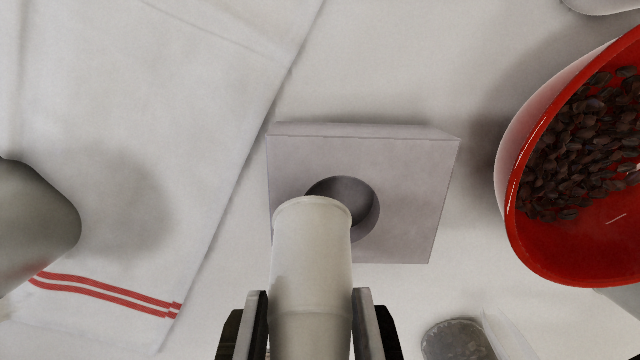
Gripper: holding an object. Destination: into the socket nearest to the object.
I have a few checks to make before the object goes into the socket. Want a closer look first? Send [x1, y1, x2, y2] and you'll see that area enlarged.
[160, 40, 480, 360]
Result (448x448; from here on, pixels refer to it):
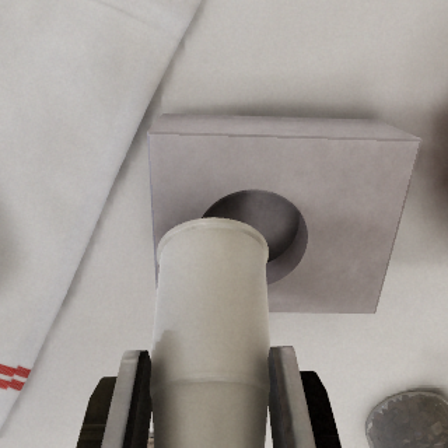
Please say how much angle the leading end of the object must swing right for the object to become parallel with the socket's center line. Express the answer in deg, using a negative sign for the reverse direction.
-1.0
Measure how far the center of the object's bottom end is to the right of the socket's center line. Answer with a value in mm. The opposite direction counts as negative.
-17
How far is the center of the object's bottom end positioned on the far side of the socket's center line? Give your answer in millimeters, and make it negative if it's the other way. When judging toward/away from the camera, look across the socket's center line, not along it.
-1
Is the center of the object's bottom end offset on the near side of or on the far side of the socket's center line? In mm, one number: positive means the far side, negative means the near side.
-1
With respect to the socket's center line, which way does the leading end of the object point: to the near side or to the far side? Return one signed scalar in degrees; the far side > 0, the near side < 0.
-21.9
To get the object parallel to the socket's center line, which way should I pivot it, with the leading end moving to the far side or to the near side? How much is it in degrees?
21.9° to the far side
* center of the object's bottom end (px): [213, 253]
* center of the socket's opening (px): [251, 241]
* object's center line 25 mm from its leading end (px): [213, 310]
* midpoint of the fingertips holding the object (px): [210, 358]
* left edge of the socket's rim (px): [195, 246]
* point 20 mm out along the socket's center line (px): [256, 268]
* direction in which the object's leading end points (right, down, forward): [-0.03, -0.71, 0.70]
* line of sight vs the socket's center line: 31.5°
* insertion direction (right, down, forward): [-0.02, -0.39, 0.92]
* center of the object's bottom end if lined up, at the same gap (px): [253, 253]
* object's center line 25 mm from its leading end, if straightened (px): [212, 293]
